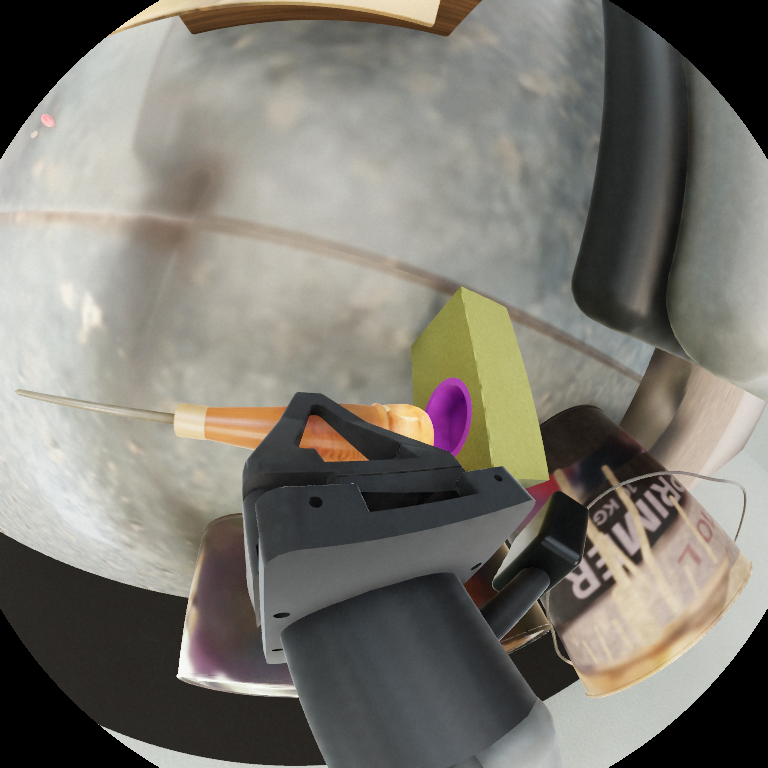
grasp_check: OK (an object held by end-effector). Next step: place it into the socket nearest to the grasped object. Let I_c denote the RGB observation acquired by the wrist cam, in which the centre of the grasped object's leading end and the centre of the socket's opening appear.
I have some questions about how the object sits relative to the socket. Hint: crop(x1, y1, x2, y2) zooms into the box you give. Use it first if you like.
crop(110, 140, 570, 600)
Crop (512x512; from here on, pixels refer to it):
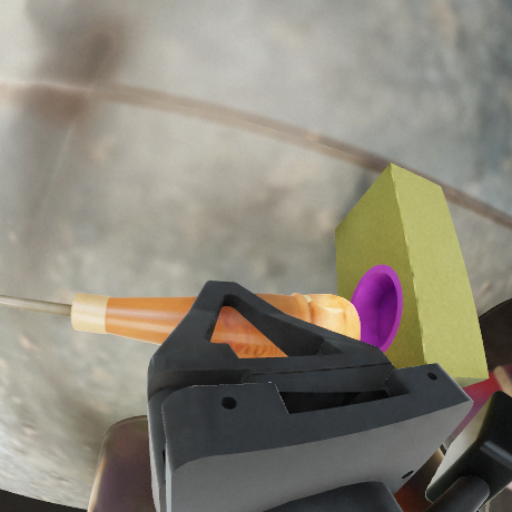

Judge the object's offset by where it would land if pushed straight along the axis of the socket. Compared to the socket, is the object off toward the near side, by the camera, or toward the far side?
Toward the far side, 8.9 mm.

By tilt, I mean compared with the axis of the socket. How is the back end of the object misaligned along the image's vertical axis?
Tilted down

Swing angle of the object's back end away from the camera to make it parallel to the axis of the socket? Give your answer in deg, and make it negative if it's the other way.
1

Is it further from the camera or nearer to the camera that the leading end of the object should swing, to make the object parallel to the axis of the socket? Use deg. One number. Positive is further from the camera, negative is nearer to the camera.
-1

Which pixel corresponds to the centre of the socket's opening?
[371, 312]

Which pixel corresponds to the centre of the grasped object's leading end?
[346, 333]

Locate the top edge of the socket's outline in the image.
[379, 271]

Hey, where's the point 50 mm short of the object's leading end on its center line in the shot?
[248, 328]

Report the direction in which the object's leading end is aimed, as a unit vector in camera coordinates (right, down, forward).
[0.92, 0.11, 0.37]

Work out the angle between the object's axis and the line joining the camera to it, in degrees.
61°

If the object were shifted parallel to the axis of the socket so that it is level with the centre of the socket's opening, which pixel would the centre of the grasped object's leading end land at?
[358, 335]

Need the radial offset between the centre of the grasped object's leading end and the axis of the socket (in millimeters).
15.3 mm

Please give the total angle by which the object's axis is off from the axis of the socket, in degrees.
7°
